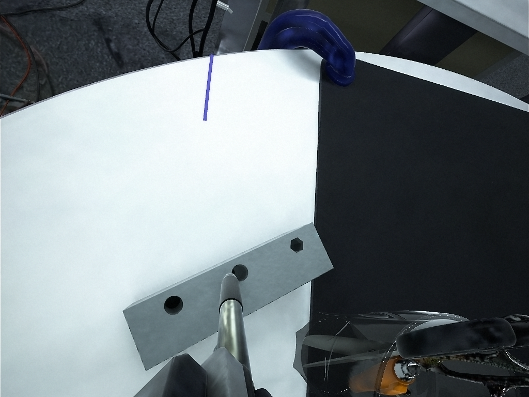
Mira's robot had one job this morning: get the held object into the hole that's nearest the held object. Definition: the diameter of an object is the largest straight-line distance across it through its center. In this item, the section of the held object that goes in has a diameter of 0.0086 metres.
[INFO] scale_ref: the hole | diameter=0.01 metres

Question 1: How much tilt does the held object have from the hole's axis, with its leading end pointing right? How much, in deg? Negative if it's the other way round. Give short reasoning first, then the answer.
Leading end at (230, 273)
50 mm back along its center line: (230, 296)
If it were straight, that would be at (252, 271)
The difference has a component of 20.3 px left
At about 2.35 px/mm, that's 20.3 / 2.35 = 8.6 mm
Its tail end leans asin(8.6 / 50) = 10° that way, so its leading end points right
Answer: 10
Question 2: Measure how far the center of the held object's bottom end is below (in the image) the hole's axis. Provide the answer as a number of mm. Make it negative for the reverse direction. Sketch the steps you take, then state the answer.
Leading end at (230, 273), hole at (240, 272)
Gap along the axis ≈ 6.5 mm
Pushed straight in, it lands at (227, 273)
Its miss has a component of 0.7 px down in the image
Scale that way ≈ 1.74 px/mm
Offset = 0.7 / 1.74 = 0.4 mm
Answer: 0.4
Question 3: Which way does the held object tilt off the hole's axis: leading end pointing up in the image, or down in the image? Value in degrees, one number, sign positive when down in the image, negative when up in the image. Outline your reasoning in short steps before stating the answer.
Leading end at (230, 273)
50 mm back along its center line: (230, 296)
If it were straight, that would be at (252, 271)
The difference has a component of 25.2 px down in the image
At about 2.49 px/mm, that's 25.2 / 2.49 = 10.1 mm
Its tail end leans asin(10.1 / 50) = 12° that way, so its leading end points up in the image
Answer: -12
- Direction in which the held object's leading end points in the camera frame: [-0.11, 0.04, 0.99]
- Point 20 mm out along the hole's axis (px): (248, 272)
